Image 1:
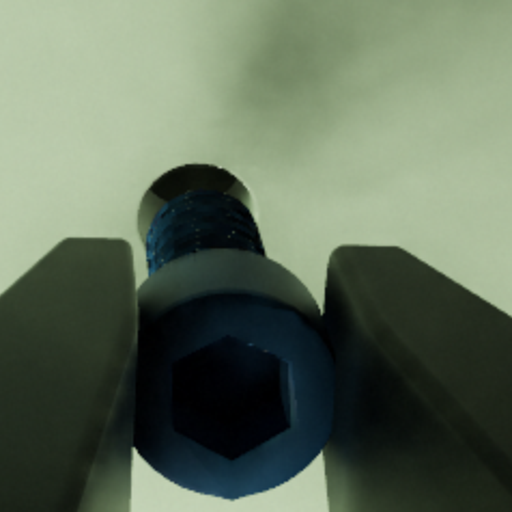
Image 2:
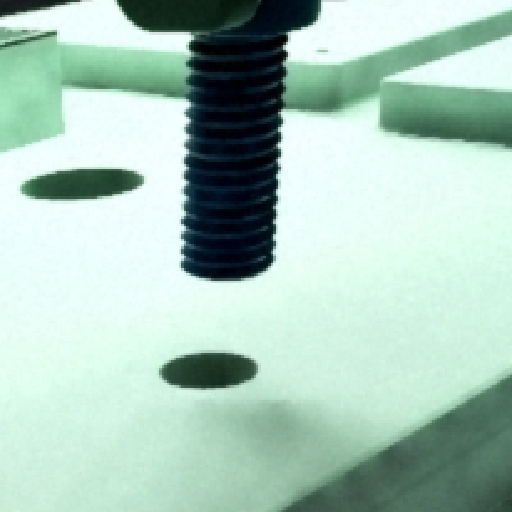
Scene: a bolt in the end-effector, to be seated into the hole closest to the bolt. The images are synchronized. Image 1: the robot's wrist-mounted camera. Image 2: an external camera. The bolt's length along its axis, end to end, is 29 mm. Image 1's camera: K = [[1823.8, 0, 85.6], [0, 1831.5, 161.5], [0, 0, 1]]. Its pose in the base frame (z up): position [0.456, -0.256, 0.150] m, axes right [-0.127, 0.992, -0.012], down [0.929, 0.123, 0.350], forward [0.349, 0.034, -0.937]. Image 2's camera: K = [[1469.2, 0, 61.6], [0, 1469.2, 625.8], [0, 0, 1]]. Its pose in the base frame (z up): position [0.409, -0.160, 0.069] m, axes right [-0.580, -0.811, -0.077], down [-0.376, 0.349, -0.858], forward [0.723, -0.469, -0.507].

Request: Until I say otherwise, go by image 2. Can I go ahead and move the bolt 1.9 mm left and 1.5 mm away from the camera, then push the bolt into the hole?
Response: Not yet. Tilt the bolt's tail end 4 degrees left and 3 degrees away from the camera, pivoting on its leading end. Then make that move, and slide it straight in.

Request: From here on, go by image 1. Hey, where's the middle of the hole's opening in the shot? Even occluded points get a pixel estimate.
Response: (197, 219)

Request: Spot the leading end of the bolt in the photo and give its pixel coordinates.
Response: (202, 241)

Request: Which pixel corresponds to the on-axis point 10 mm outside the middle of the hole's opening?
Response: (203, 272)

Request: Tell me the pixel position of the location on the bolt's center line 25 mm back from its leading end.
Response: (224, 375)

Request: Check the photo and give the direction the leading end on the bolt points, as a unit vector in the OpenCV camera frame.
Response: [0.01, -0.27, 0.96]

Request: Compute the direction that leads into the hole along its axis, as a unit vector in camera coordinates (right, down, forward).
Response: [0.01, -0.35, 0.94]

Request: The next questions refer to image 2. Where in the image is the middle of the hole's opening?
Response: (208, 369)

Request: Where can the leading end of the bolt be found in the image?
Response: (227, 266)

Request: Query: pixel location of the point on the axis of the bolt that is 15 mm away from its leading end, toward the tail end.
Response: (235, 89)

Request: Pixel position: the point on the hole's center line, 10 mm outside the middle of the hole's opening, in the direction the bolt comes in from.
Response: (205, 262)

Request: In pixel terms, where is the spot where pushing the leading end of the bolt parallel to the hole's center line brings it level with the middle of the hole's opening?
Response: (229, 374)

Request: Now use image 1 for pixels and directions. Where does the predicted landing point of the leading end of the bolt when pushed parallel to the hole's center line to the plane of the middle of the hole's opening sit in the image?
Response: (196, 190)
